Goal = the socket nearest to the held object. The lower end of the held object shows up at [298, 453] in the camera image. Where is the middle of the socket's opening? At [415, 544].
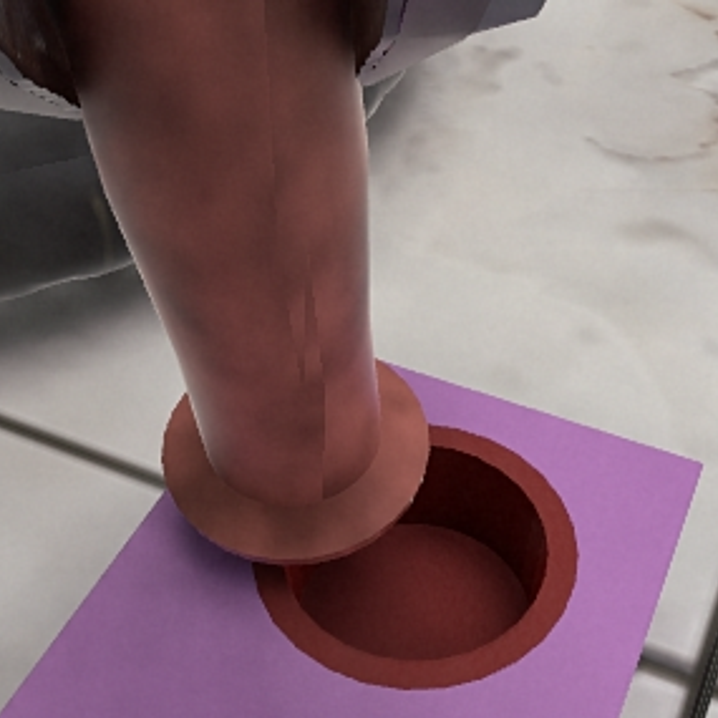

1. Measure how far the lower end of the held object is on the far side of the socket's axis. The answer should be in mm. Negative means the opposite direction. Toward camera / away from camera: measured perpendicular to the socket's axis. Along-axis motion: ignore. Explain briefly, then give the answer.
Leading end at [298, 453], socket at [415, 544]
Gap along the axis ≈ 8.2 mm
Pushed straight in, it lands at [303, 485]
Its miss has a component of 65.7 px further from the camera
Scale that way ≈ 4.71 px/mm
Offset = 65.7 / 4.71 = 13.9 mm
Answer: 13.9
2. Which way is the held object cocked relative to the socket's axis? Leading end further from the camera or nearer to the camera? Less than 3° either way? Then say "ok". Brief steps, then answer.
If it were straight, the held object would be seen about 42° from end-on
It's seen about 36° from end-on
Its tail end leans 42 - 36 = 6° nearer to the camera, so its leading end points further from the camera
Answer: Further
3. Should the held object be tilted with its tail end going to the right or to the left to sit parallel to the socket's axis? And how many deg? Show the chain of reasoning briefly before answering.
Leading end at [298, 453]
50 mm back along its center line: [244, 198]
If it were straight, that would be at [257, 168]
The difference has a component of 12.5 px to the left
At about 8.68 px/mm, that's 12.5 / 8.68 = 1.4 mm
Its tail end leans asin(1.4 / 50) = 2° that way, so its leading end points to the right
Answer: Right, 2°
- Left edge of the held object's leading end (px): [167, 462]
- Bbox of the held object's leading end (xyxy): [168, 353, 426, 566]
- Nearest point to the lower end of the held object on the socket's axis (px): [416, 513]
